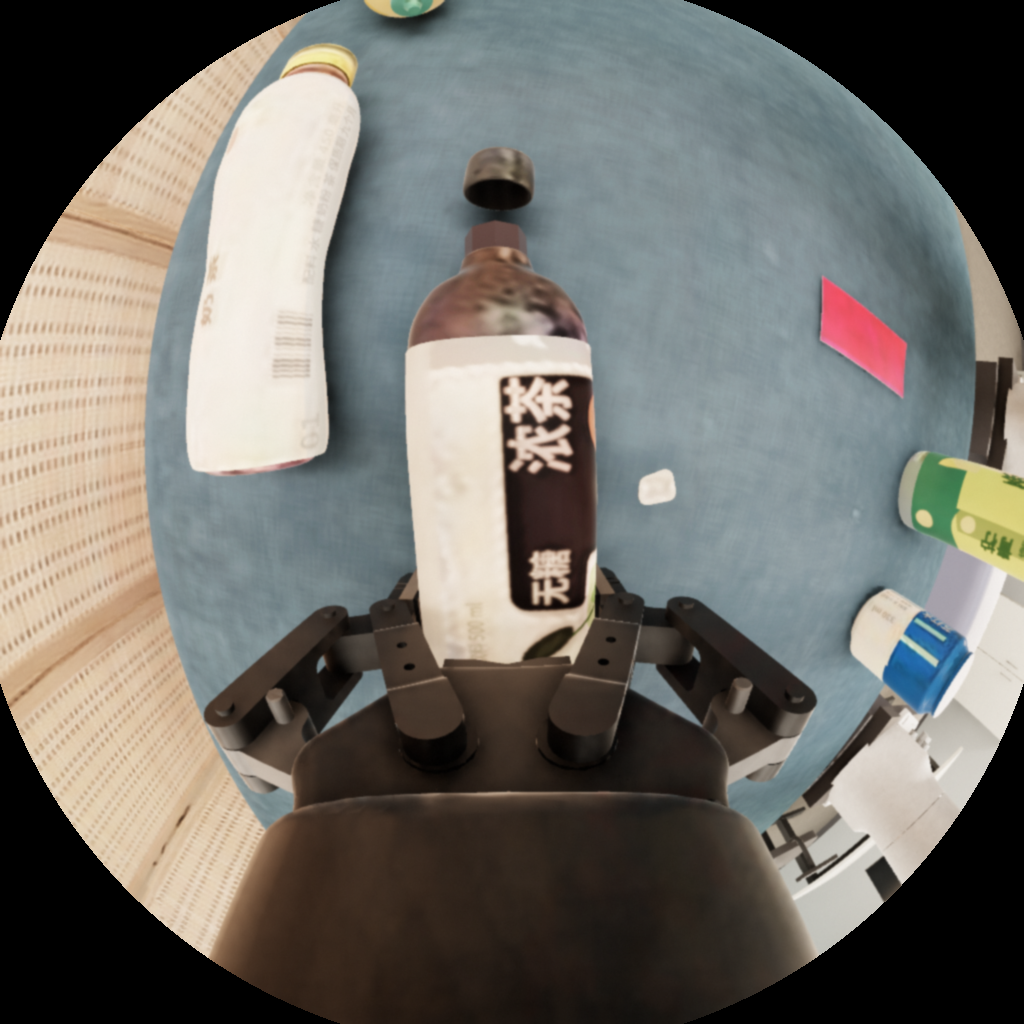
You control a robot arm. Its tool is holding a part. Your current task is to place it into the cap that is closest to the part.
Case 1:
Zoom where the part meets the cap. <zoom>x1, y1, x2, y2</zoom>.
<zoom>340, 70, 690, 420</zoom>
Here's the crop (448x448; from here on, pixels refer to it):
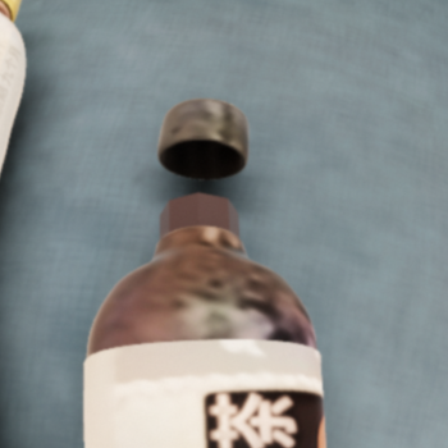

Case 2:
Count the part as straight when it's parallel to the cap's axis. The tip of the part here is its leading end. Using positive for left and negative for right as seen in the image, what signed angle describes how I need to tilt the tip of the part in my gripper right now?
-5.1°

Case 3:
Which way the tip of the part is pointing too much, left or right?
It points too much to the left.

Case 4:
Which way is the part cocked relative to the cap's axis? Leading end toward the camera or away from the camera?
away

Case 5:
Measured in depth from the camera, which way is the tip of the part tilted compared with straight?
Away from the camera

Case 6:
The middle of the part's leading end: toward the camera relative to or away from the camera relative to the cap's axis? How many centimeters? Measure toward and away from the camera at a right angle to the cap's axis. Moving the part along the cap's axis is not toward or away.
toward, 0.04 cm

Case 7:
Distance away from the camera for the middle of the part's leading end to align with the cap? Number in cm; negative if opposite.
0.04

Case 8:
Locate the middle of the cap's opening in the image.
[202, 160]

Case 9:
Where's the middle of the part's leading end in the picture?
[198, 213]

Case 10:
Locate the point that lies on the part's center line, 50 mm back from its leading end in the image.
[203, 364]

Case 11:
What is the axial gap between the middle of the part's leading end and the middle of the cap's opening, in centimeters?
2.08 cm

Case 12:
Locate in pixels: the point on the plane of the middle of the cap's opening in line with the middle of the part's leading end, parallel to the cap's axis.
[204, 159]
